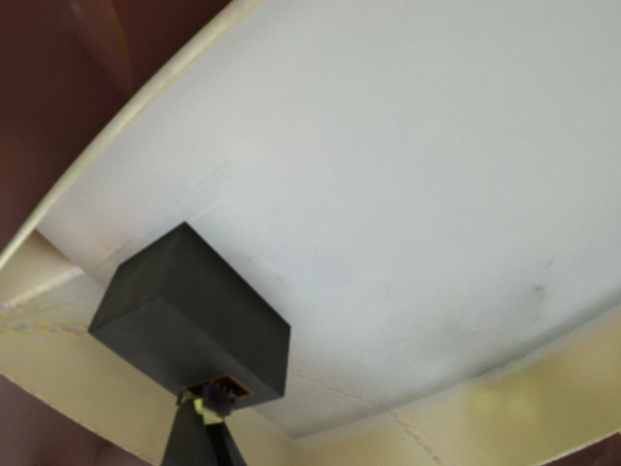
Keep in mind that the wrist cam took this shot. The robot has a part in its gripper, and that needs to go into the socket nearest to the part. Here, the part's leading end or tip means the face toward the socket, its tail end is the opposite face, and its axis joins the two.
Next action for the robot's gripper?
Tilt the part's tail end 8 degrees to the near side, pivoting on its leading end. Turn it 8 degrees clockwise, as seen from its tail end. Move the part 3 mm right and 2 mm to the far side. Then guide it straight in.
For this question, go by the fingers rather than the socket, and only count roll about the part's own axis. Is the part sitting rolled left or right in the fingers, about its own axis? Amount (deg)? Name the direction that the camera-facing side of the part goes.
Left, 5 degrees
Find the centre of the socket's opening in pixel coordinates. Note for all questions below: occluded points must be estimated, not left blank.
(217, 391)
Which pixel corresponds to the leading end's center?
(207, 389)
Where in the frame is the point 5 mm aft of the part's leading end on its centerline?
(204, 404)
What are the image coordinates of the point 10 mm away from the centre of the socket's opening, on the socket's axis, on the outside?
(211, 418)
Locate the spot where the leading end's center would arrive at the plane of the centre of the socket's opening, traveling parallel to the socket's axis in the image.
(208, 385)
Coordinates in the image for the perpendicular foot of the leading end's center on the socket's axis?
(216, 395)
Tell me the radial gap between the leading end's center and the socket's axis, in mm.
4 mm
